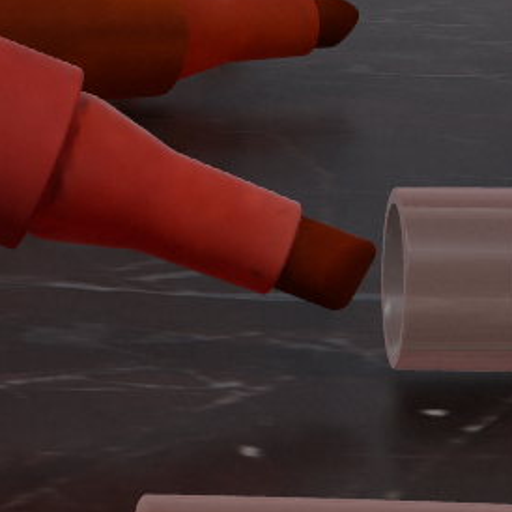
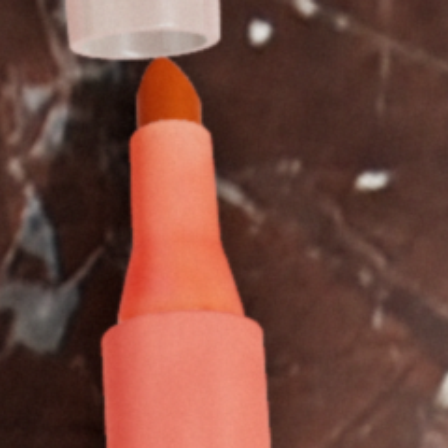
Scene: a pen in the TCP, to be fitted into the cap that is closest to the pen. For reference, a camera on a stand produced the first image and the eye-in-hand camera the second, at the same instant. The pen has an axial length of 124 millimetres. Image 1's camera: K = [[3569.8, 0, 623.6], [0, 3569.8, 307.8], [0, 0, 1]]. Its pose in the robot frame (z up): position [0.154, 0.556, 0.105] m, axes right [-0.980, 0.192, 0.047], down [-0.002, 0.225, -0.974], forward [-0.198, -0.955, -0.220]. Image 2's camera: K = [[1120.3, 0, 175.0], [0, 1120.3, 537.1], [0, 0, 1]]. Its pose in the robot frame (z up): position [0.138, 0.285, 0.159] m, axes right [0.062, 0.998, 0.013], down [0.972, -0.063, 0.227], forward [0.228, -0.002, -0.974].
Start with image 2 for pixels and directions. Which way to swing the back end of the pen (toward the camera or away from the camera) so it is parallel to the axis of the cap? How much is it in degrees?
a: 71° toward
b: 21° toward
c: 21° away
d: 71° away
c

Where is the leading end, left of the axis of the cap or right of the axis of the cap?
Right

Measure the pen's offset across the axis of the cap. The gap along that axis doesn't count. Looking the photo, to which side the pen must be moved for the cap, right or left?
Left
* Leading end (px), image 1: (366, 280)
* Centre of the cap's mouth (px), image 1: (393, 278)
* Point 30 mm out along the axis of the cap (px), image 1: (5, 277)
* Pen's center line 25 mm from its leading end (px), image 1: (63, 165)
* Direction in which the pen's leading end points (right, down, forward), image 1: [0.90, 0.35, 0.26]
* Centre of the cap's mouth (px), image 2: (144, 44)
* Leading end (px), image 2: (166, 69)
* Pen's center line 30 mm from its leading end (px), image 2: (184, 375)
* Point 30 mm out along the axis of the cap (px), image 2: (165, 363)
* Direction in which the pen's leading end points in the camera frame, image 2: [-0.06, -0.99, 0.13]
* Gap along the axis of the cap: 2.4 mm
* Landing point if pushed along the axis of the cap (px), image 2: (164, 42)
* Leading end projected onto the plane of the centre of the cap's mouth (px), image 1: (396, 281)

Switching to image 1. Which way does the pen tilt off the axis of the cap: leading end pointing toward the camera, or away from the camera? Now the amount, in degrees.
Away, 4°

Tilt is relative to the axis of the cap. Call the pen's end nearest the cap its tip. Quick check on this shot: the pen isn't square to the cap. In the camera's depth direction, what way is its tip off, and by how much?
Away from the camera, 4°
